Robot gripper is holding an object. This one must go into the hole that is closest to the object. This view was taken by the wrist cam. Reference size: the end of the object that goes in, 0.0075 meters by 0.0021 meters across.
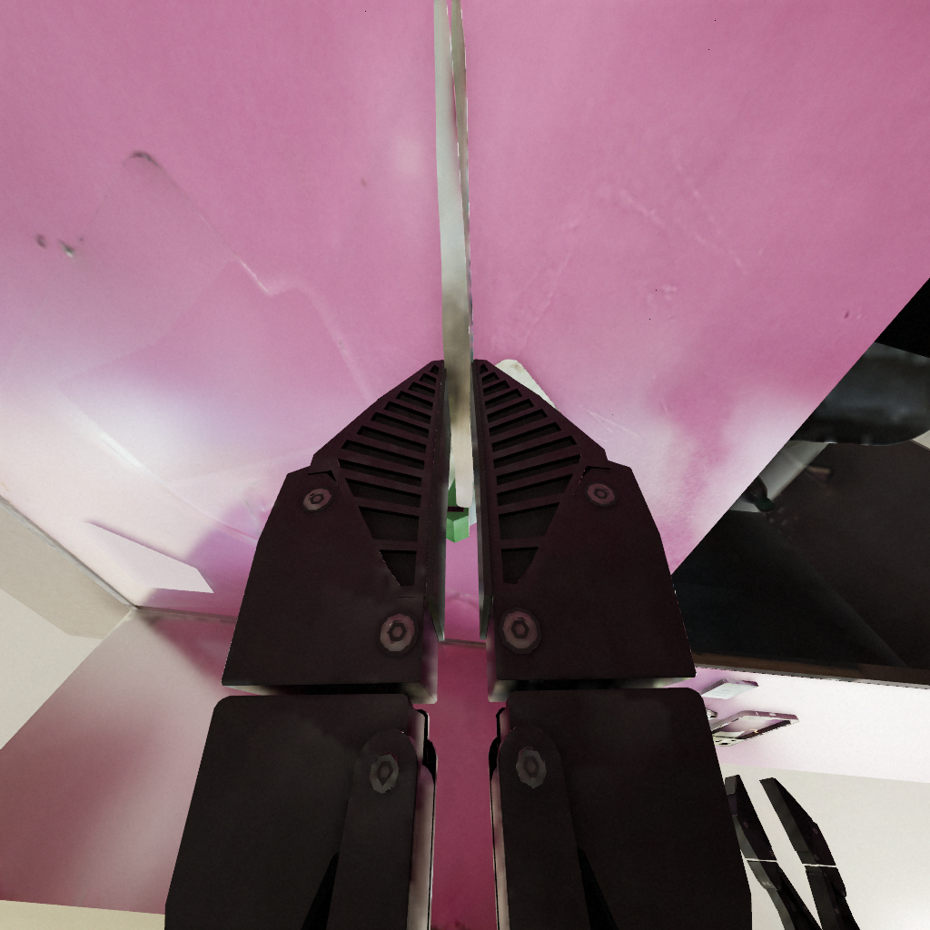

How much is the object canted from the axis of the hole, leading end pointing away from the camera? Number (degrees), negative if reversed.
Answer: 15

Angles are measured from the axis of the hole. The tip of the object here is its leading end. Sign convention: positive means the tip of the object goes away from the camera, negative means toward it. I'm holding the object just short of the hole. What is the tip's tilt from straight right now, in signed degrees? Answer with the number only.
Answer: 15

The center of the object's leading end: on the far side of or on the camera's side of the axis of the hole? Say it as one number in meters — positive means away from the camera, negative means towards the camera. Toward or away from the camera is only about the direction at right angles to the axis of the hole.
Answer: -0.007

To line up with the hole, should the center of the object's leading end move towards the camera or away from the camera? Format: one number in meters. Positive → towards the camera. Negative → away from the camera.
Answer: -0.007

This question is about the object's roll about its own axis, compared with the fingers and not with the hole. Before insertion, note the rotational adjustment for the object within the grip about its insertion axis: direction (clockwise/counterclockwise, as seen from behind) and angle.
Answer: Counterclockwise, 9°

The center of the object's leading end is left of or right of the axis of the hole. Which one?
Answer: Right

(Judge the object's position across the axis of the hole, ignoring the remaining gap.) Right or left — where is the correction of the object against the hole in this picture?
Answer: Left

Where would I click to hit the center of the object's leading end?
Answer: x=464, y=505

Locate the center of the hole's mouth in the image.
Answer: x=454, y=509

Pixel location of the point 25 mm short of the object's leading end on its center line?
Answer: x=463, y=475

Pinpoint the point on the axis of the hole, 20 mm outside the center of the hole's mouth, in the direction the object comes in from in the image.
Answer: x=453, y=479

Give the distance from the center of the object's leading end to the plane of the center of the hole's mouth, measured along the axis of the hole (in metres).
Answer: 0.010

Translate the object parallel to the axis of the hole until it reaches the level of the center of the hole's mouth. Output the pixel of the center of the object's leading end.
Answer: x=464, y=518
